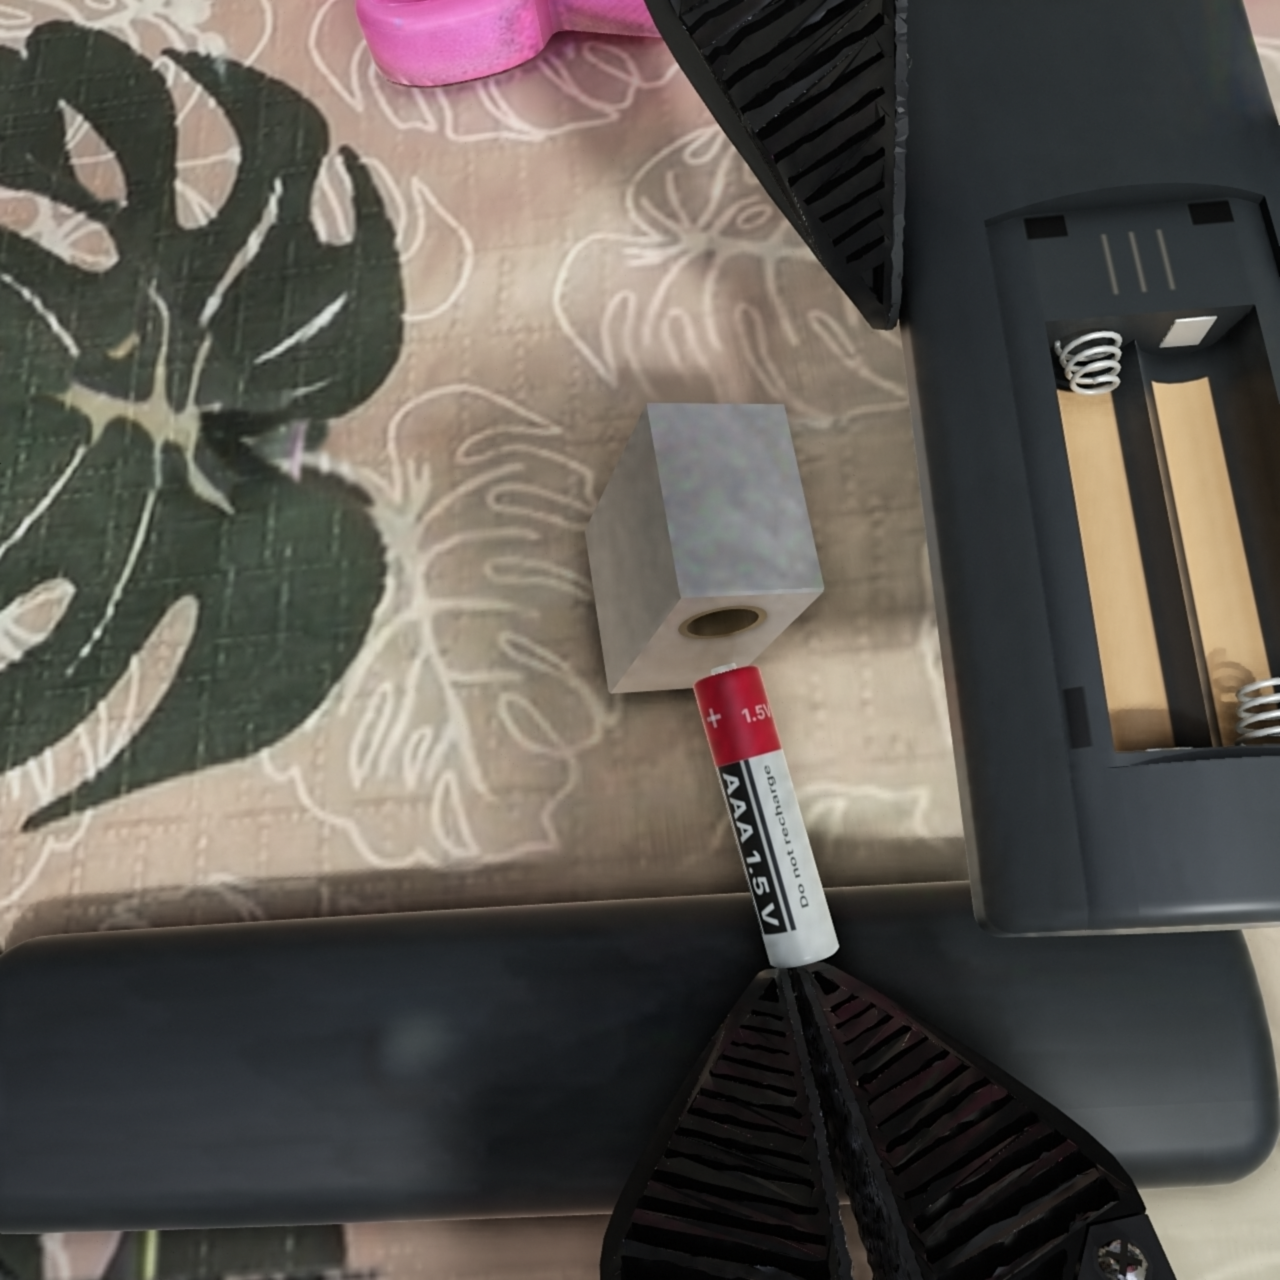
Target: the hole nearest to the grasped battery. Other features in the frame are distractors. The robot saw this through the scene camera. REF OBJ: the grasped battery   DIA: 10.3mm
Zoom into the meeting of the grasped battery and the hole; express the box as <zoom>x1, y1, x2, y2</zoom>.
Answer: <zoom>520, 550, 940, 970</zoom>
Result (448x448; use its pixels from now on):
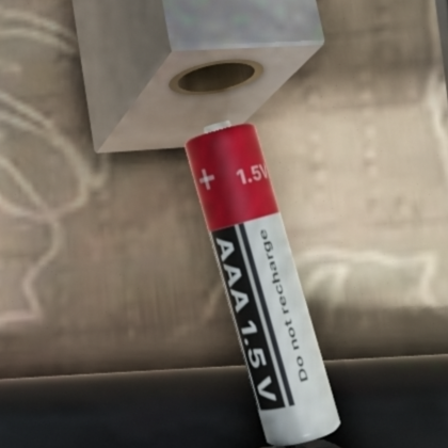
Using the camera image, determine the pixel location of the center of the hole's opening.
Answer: (216, 77)
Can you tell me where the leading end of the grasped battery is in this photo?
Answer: (216, 124)
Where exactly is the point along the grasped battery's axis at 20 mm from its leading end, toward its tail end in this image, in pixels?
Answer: (255, 262)
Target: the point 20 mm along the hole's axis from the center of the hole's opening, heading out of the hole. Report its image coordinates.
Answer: (240, 210)
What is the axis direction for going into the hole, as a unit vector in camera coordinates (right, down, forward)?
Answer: [-0.15, -0.93, 0.33]
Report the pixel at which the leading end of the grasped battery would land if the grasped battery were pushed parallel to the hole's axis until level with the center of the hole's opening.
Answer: (206, 70)
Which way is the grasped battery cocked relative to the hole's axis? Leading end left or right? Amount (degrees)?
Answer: 5° left
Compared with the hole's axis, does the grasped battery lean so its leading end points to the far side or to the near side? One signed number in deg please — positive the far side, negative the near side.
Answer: -13
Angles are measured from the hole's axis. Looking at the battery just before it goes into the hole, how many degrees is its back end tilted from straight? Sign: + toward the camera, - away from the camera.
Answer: -13°
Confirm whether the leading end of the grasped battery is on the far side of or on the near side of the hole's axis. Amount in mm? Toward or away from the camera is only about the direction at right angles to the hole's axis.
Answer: 4 mm to the near side
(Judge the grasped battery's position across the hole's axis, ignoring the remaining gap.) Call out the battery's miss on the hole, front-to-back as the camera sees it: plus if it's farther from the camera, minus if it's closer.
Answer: -4 mm
